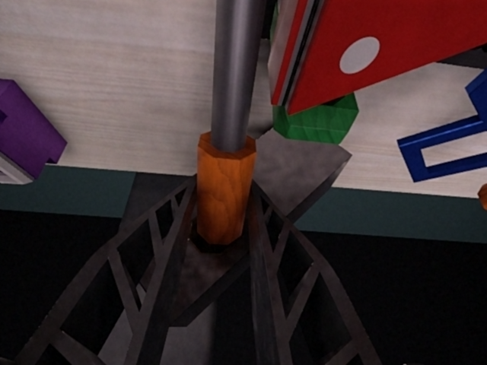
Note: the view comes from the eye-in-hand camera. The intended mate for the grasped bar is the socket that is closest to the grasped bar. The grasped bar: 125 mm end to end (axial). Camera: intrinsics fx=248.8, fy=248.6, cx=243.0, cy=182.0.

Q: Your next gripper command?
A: Swing the grasped bar's rear end 10 degrees to the left and 18 degrees nearer to the camera, pivoting on its leading end. Move the grasped bar 3 mm to the left. Then slide it straight in.
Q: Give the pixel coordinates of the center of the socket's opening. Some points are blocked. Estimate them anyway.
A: (213, 231)
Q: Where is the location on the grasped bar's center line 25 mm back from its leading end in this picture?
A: (224, 178)
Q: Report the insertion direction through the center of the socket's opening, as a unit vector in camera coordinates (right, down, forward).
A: [-0.03, 0.50, 0.86]
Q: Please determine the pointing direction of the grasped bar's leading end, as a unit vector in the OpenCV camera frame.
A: [-0.12, 0.76, 0.64]
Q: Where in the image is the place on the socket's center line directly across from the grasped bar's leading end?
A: (212, 227)
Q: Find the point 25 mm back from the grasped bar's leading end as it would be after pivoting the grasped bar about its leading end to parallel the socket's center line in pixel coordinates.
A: (215, 198)
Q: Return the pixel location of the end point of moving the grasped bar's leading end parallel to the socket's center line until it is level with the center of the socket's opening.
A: (220, 230)
